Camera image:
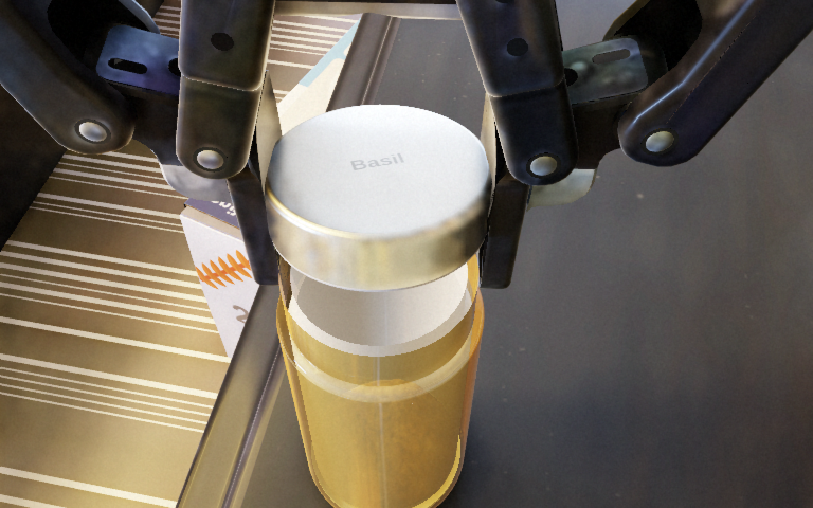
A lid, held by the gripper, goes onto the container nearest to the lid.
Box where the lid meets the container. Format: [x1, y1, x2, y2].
[190, 48, 650, 508]
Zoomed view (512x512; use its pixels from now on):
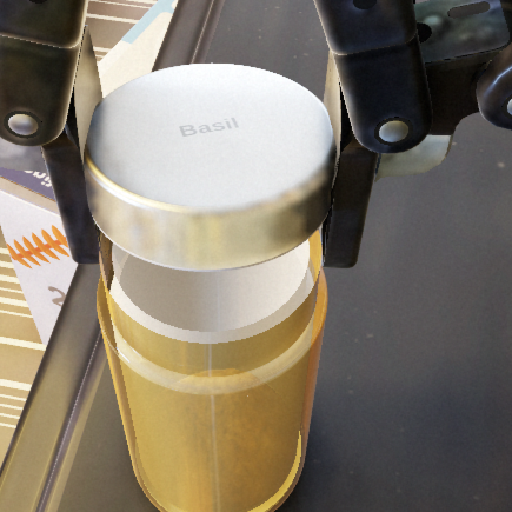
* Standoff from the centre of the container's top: 1.4 cm
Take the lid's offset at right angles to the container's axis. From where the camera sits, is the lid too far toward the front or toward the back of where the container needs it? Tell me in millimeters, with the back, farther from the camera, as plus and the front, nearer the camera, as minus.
+11 mm
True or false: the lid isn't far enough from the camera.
False
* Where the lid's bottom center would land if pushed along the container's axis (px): (212, 235)
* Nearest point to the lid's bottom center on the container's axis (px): (210, 237)
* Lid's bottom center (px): (210, 187)
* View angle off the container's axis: 35°
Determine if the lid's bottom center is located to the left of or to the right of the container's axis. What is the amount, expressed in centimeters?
0.0 cm
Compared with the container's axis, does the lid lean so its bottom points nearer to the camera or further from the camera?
Nearer
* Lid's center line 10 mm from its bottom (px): (209, 142)
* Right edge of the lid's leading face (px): (332, 183)
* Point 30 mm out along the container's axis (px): (207, 176)
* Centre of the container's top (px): (212, 283)
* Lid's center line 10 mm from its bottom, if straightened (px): (209, 149)
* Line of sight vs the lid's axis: 51°
